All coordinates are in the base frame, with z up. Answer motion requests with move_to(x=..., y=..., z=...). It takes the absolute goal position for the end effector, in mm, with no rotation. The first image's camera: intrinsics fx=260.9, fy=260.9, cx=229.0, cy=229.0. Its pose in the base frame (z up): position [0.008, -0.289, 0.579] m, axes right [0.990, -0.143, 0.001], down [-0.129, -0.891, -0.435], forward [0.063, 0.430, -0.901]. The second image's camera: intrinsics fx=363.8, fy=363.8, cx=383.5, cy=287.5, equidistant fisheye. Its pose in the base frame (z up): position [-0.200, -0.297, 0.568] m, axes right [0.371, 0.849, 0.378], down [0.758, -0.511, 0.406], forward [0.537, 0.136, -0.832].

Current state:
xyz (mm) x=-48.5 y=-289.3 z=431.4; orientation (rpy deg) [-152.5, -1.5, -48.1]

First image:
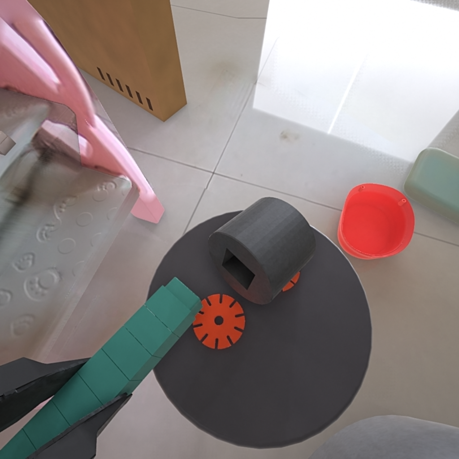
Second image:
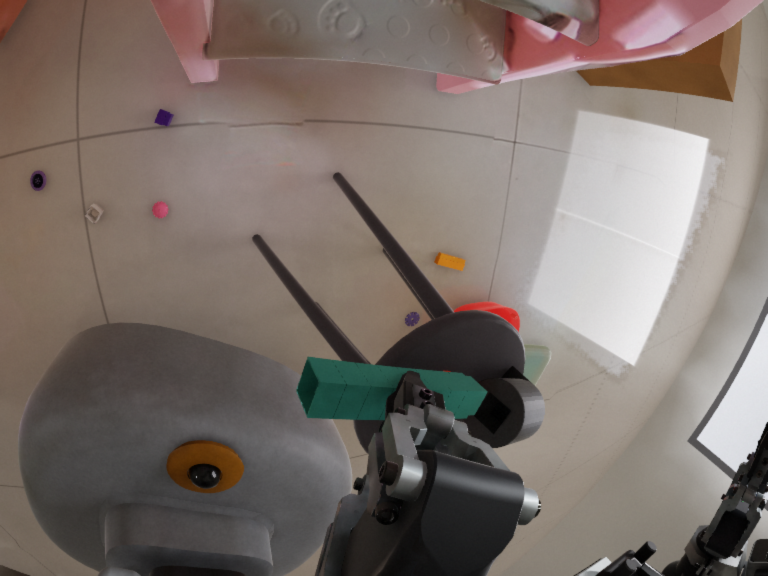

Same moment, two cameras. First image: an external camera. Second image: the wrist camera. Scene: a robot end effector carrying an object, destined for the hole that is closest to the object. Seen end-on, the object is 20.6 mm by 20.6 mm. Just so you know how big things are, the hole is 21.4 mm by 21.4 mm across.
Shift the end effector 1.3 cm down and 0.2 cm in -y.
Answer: move_to(x=-48.5, y=-291.3, z=418.4)
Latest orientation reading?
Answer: [-152.5, -1.5, -48.1]
